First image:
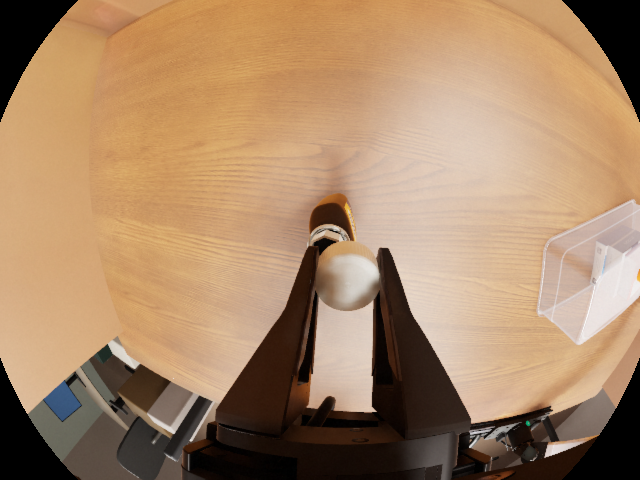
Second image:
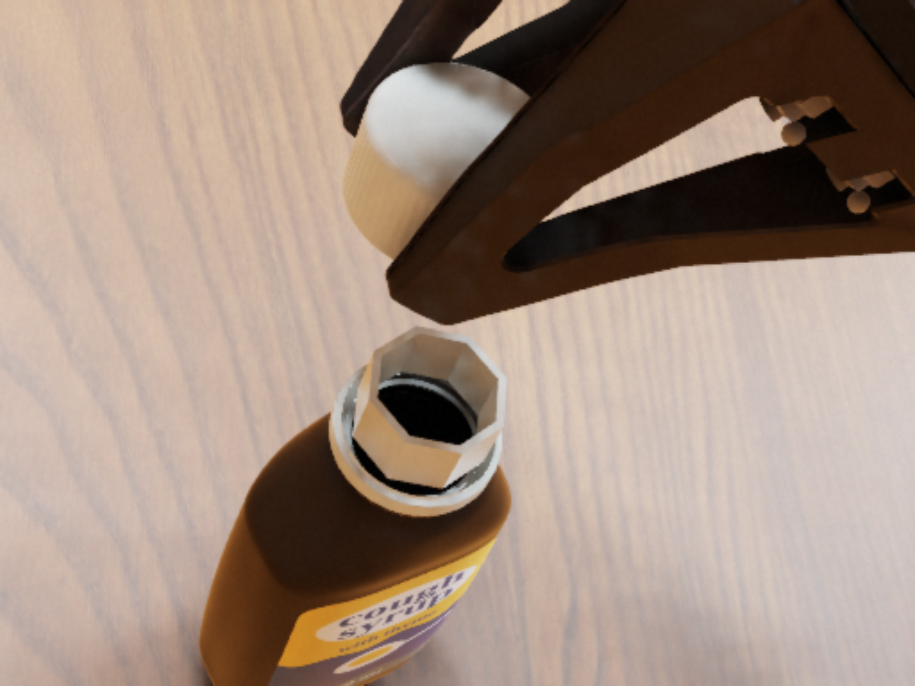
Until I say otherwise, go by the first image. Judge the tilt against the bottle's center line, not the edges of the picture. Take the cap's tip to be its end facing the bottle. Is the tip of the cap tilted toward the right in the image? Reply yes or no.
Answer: no
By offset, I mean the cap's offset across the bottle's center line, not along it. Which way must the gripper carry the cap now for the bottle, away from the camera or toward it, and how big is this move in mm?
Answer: Away from the camera, 8 mm.
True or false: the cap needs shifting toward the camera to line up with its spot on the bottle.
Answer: False
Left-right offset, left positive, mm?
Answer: -13 mm
